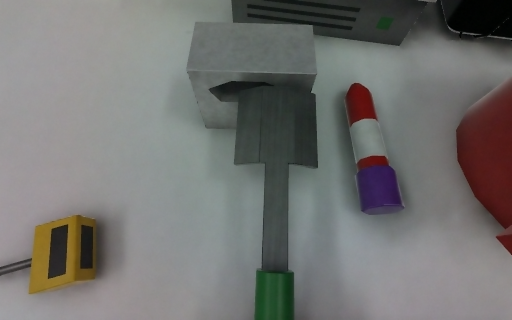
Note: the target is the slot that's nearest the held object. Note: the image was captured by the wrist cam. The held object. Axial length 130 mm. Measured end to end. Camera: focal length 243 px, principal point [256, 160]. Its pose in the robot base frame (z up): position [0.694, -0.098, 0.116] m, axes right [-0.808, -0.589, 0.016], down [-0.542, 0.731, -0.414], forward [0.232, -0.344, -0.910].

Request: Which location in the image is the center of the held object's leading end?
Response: [277, 93]
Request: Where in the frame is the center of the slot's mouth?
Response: [248, 92]
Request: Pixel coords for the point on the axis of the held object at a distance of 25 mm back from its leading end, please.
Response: [276, 140]
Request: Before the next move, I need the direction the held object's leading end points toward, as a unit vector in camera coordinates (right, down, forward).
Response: [0.04, -0.95, 0.30]
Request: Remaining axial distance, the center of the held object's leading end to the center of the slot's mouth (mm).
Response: 1.2 mm
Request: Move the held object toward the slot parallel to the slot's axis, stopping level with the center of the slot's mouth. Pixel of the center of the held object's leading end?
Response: [277, 91]
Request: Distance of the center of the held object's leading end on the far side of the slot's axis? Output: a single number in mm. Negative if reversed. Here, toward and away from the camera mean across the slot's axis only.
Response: -0.8
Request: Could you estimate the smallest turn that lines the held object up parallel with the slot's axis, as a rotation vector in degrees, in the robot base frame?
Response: [6, 4, 1]
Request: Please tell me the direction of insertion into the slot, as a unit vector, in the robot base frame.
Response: [0.57, -0.82, 0.00]
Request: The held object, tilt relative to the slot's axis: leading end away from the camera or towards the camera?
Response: Towards
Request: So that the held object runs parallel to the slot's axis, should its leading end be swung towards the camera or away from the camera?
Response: Away
